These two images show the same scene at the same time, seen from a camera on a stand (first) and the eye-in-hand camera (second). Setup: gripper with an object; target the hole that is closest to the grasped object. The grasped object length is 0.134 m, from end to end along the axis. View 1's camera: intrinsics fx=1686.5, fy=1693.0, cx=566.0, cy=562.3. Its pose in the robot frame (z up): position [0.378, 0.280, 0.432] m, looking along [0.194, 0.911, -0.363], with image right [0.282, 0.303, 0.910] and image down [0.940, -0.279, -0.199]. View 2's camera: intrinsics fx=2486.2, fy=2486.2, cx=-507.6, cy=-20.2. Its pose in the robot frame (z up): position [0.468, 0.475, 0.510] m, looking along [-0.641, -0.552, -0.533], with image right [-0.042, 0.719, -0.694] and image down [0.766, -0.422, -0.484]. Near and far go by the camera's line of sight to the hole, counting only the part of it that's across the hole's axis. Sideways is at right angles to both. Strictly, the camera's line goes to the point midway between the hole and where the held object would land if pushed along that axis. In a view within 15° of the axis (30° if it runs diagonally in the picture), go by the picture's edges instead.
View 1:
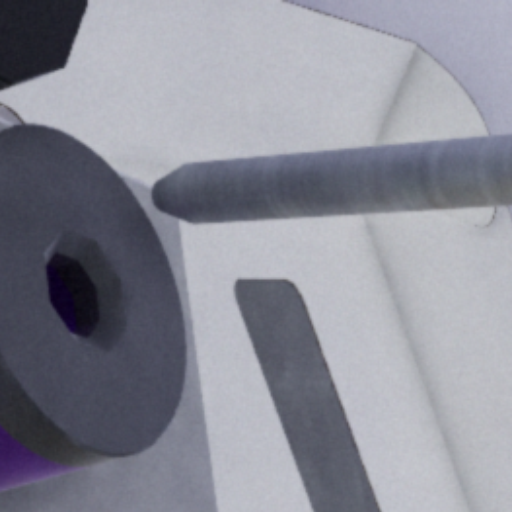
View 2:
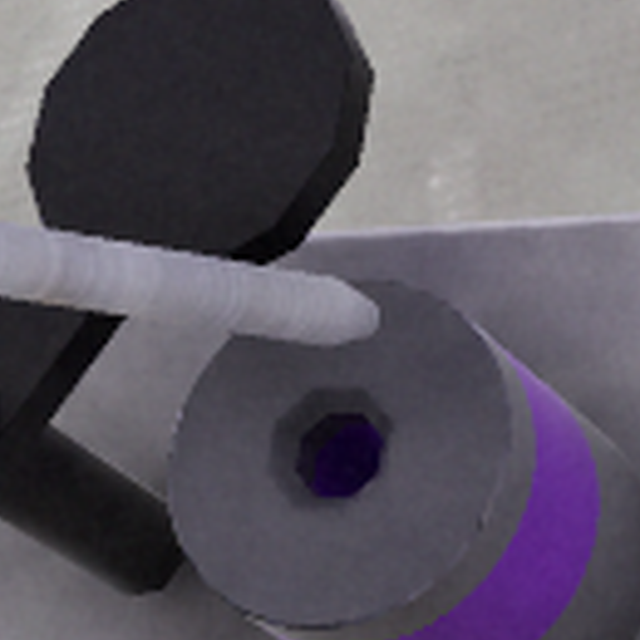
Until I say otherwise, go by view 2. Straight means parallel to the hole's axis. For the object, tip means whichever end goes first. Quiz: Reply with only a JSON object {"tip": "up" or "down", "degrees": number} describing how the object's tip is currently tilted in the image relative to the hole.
{"tip": "up", "degrees": 21}

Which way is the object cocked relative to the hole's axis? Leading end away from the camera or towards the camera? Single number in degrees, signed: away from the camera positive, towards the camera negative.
-1

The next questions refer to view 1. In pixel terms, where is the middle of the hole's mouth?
(86, 290)

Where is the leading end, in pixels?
(162, 195)

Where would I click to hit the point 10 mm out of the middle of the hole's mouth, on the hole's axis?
(186, 258)

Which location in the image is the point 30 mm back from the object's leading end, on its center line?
(431, 175)

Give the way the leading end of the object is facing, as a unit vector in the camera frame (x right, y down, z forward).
[-0.81, -0.08, 0.58]

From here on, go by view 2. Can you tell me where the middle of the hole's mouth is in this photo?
(329, 447)

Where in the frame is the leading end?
(367, 318)

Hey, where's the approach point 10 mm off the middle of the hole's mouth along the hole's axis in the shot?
(258, 395)

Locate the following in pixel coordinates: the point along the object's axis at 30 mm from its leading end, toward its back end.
(51, 267)

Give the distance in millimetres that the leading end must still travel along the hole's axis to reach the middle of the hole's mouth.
5.3 mm

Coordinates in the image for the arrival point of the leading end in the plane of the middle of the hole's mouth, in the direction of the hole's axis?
(403, 347)

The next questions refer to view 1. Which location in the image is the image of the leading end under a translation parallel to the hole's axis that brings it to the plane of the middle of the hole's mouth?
(110, 213)
